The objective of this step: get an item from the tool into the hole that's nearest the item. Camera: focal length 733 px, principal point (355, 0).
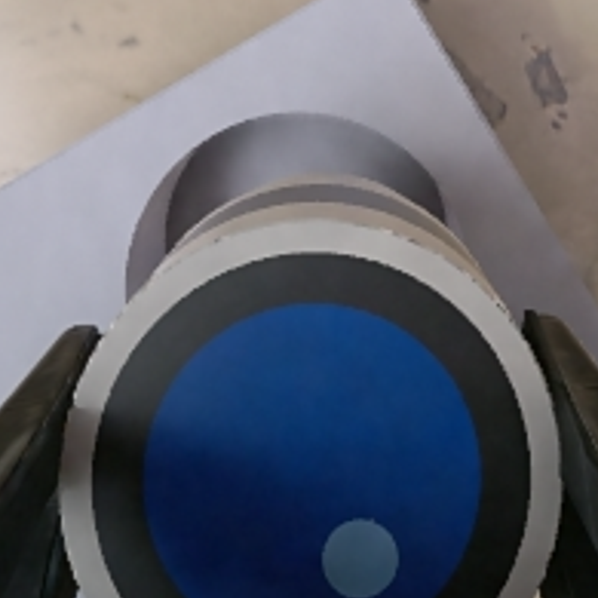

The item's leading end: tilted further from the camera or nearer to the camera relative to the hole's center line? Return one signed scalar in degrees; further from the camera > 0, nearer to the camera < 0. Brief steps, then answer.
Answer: If it were straight, the item would be seen about 22° from end-on
It's seen about 20° from end-on
Its tail end leans 22 - 20 = 2° nearer to the camera, so its leading end points further from the camera
Answer: 2
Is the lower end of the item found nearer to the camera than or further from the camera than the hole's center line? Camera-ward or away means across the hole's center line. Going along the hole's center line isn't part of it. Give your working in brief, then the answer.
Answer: Leading end at (322, 318), hole at (297, 284)
Gap along the axis ≈ 2.5 mm
Pushed straight in, it lands at (323, 312)
Its miss has a component of 24.0 px further from the camera
Scale that way ≈ 5.85 px/mm
Offset = 24.0 / 5.85 = 4.1 mm
Answer: further
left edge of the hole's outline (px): (126, 264)
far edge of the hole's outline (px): (275, 459)
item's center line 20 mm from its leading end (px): (319, 369)
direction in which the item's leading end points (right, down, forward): [-0.02, 0.07, 1.00]
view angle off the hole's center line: 20°
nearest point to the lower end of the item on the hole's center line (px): (296, 290)
